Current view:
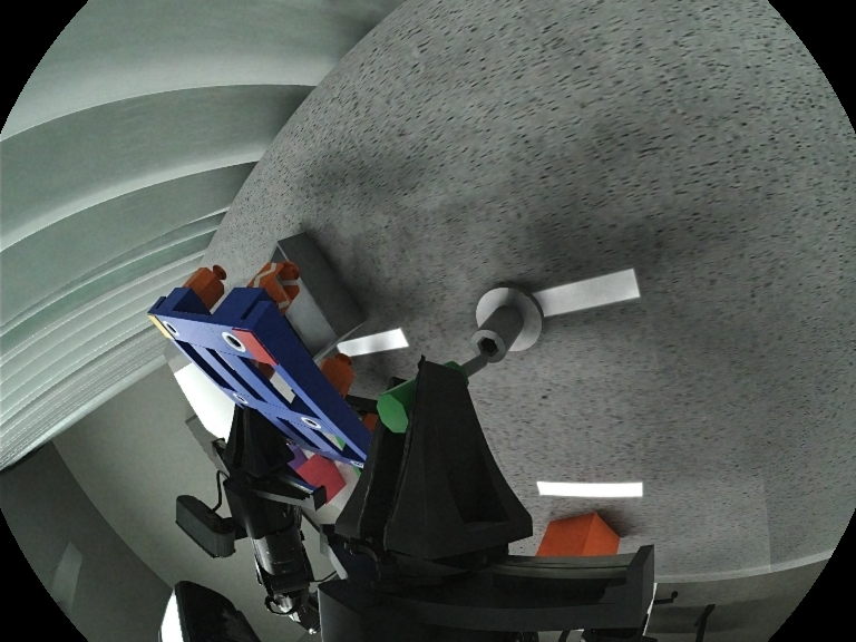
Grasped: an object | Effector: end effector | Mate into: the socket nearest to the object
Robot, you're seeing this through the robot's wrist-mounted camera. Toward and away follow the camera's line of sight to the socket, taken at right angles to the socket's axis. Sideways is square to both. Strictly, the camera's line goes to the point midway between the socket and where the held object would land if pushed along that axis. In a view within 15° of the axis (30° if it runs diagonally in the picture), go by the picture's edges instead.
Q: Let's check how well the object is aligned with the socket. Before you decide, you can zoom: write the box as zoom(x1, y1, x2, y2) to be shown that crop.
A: zoom(430, 310, 550, 430)
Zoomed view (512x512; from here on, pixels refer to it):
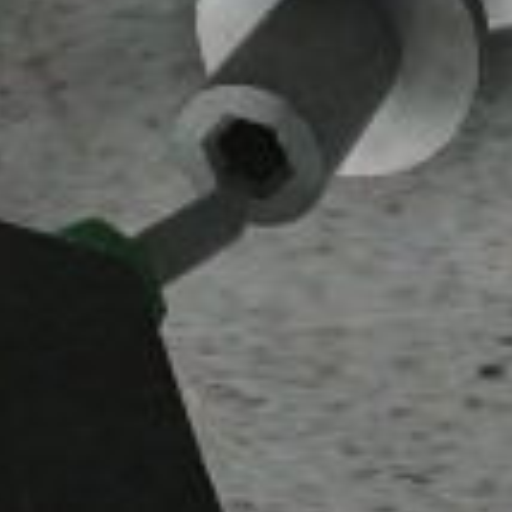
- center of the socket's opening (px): [247, 157]
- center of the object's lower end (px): [246, 202]
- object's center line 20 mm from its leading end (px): [160, 254]
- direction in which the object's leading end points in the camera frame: [0.63, -0.21, 0.75]
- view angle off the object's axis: 35°
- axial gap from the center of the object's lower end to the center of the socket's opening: 9.6 mm
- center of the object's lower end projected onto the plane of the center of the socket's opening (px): [275, 165]

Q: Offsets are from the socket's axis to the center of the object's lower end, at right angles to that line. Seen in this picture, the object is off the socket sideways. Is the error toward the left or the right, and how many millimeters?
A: Toward the right, 3.5 mm

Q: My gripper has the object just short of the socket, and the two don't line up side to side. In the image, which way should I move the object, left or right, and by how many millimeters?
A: Left, 3.5 mm

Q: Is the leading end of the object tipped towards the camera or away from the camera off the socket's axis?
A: away

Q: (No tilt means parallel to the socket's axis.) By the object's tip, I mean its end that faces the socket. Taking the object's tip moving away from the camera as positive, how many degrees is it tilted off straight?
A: 7°

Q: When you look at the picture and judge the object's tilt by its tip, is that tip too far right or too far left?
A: The tip is too far right.
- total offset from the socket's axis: 3.9 mm
